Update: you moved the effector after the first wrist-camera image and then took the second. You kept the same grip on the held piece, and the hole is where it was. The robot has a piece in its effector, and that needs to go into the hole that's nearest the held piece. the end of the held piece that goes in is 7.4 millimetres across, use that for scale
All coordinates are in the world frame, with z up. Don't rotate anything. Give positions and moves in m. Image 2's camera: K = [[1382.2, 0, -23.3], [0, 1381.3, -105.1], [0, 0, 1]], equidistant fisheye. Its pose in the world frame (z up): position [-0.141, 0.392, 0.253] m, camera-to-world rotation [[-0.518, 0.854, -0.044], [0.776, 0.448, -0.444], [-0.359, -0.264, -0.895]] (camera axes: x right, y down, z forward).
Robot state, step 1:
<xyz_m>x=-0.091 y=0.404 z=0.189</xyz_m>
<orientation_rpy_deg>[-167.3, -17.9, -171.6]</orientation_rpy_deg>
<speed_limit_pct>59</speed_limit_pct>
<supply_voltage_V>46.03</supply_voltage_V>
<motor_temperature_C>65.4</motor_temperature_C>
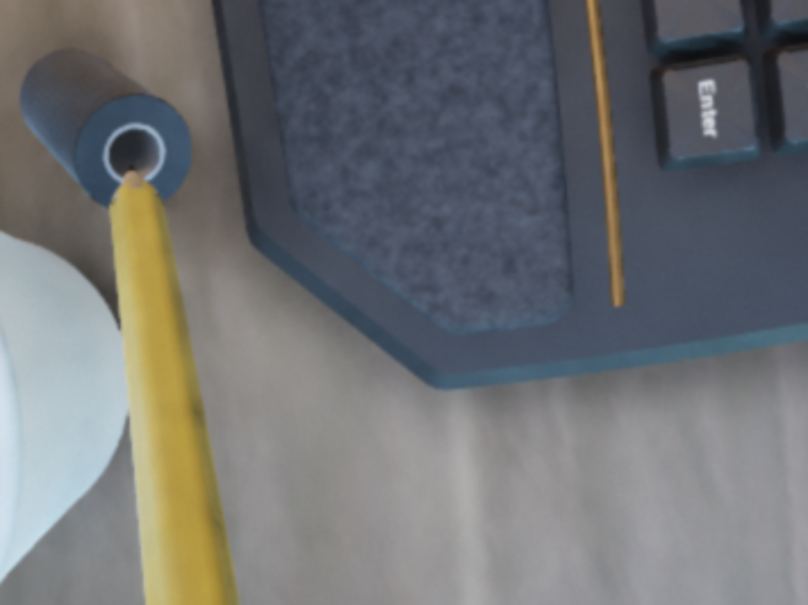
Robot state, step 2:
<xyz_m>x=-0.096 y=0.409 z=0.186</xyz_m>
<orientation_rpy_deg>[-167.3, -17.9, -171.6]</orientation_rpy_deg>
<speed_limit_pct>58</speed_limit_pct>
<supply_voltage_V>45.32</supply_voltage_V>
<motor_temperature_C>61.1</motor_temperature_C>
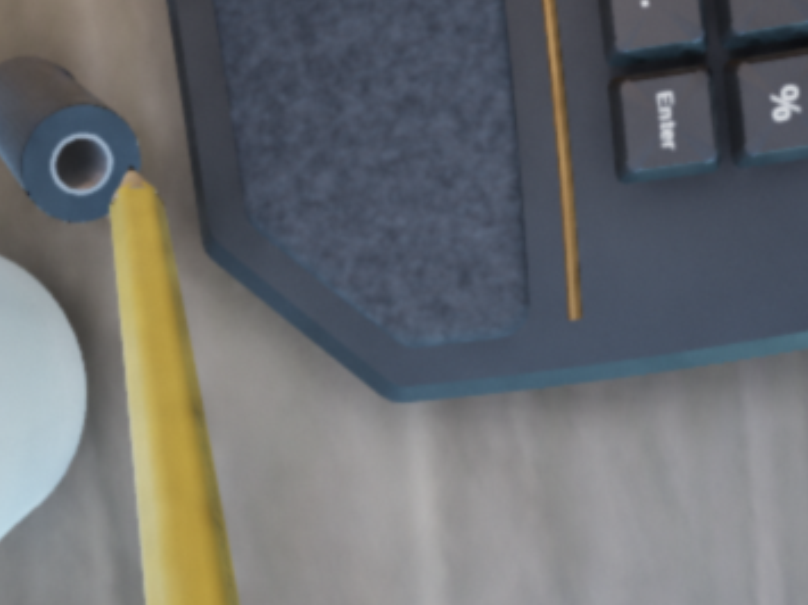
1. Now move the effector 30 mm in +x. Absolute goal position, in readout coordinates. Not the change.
x=-0.066 y=0.409 z=0.186
